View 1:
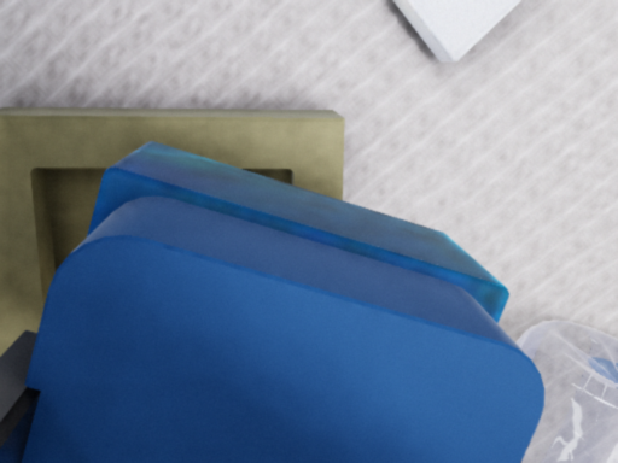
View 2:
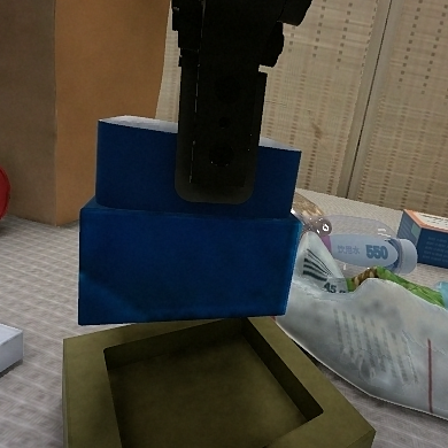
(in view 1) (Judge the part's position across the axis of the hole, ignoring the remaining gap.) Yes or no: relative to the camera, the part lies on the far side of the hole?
No

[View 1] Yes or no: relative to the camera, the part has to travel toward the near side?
No

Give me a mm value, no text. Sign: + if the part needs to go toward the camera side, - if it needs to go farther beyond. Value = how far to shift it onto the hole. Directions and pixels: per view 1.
-8.9

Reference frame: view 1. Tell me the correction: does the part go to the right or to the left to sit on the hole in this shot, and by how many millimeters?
To the left, 21.9 millimeters

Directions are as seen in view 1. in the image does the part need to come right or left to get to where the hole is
left

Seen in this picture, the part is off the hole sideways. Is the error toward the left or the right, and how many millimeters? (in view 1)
Toward the right, 21.9 mm

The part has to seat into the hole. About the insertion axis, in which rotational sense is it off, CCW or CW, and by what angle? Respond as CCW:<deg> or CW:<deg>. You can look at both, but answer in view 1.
CW:18

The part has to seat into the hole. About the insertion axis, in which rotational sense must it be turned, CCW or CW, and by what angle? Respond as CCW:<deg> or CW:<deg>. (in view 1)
CCW:18
